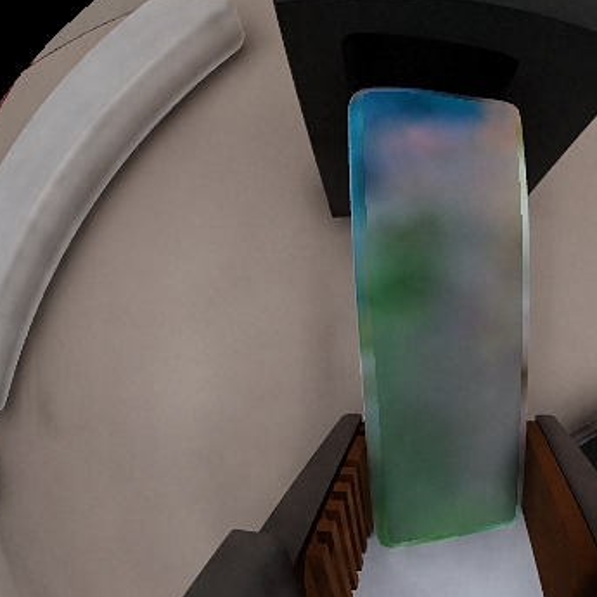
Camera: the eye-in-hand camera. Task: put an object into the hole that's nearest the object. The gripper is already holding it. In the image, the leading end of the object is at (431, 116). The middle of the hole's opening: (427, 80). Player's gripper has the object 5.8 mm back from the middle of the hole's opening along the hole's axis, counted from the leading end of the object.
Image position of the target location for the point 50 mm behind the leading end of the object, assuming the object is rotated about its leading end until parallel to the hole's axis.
(438, 367)
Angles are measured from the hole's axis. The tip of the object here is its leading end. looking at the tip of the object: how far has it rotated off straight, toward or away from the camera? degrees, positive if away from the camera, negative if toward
-9°
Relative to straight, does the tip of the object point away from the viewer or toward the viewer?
toward
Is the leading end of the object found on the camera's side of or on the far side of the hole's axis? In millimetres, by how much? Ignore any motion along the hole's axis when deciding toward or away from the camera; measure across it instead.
Far side, 5.0 mm
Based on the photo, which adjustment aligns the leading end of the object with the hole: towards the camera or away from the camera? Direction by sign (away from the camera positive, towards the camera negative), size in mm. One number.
-5.0
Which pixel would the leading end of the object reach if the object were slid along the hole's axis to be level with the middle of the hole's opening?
(431, 96)
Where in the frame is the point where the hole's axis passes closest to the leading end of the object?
(428, 100)
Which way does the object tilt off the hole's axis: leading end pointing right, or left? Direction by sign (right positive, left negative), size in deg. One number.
-1
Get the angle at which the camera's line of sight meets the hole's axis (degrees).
43°
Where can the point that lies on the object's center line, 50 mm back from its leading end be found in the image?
(443, 365)
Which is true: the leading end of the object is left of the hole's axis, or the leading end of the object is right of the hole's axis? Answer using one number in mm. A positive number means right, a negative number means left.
0.6
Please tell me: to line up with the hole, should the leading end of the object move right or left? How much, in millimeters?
Left, 0.6 mm
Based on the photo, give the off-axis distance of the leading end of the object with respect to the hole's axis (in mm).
5.0 mm
